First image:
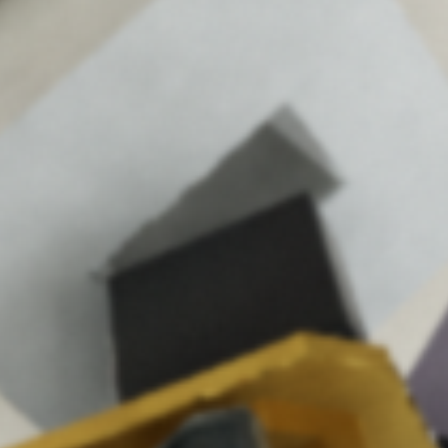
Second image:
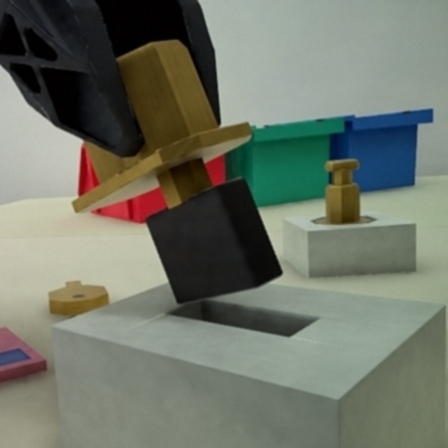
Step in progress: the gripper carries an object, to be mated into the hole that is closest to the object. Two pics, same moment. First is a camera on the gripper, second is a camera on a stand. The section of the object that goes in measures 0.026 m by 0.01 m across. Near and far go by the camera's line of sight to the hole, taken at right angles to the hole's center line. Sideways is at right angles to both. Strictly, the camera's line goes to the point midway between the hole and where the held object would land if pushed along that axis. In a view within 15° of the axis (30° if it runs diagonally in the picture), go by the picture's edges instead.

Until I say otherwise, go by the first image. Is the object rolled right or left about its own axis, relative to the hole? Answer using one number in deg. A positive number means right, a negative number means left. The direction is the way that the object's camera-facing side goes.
9

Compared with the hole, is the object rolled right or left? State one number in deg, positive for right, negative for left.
9

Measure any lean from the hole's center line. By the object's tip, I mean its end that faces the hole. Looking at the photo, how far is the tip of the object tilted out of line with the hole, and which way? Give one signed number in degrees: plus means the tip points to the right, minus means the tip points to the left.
19°

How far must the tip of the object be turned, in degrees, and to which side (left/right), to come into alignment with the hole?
19 degrees, left

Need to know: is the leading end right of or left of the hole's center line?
left

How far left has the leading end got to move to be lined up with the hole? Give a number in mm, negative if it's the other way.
-2.7

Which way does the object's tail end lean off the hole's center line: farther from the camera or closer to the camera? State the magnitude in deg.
3 deg farther

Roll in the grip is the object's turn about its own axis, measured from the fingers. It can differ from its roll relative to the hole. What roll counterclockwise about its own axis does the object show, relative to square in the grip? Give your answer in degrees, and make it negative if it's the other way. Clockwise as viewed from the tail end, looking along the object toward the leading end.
-1
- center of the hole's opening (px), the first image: (223, 227)
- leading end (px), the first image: (220, 259)
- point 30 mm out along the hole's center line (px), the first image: (334, 345)
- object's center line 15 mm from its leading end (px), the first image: (238, 349)
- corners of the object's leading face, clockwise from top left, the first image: (100, 273), (308, 183), (339, 243), (138, 328)
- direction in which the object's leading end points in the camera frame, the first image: [-0.08, -0.42, 0.90]
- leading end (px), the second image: (227, 291)
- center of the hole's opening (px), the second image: (238, 315)
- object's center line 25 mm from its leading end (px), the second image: (187, 189)
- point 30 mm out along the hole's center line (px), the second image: (232, 182)
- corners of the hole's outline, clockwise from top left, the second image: (165, 313), (199, 299), (319, 317), (288, 336)
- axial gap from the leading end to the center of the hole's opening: 5.1 mm
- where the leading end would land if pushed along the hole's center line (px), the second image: (228, 313)
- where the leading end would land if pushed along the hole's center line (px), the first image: (205, 241)

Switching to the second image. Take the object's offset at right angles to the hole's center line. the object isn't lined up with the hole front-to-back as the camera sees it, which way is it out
back, away from the camera
